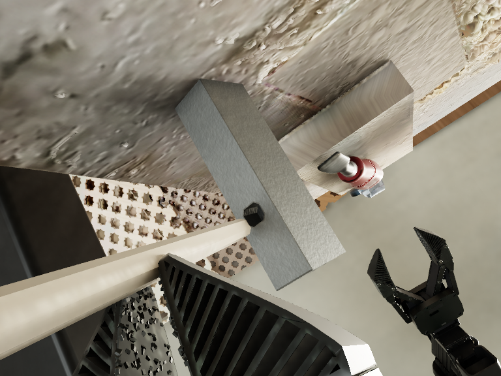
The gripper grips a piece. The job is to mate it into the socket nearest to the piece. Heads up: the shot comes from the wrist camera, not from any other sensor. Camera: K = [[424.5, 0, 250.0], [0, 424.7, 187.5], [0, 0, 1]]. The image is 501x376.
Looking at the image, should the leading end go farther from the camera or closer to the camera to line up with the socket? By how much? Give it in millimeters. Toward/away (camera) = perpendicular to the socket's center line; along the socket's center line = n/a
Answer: farther, 0.3 mm

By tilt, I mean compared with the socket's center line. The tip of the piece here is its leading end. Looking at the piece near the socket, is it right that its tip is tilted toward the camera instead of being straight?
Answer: No

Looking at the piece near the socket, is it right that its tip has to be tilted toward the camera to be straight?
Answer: Yes

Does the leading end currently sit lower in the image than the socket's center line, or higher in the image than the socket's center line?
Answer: lower

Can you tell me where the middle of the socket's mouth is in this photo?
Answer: (253, 214)

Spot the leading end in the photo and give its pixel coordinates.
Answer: (239, 229)

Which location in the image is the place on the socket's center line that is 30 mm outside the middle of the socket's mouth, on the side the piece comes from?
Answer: (213, 225)

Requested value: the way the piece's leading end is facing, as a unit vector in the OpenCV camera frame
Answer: [0.21, 0.01, 0.98]

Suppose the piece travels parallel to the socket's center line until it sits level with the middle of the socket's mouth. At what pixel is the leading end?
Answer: (256, 224)

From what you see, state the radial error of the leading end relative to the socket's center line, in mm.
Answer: 5.1 mm
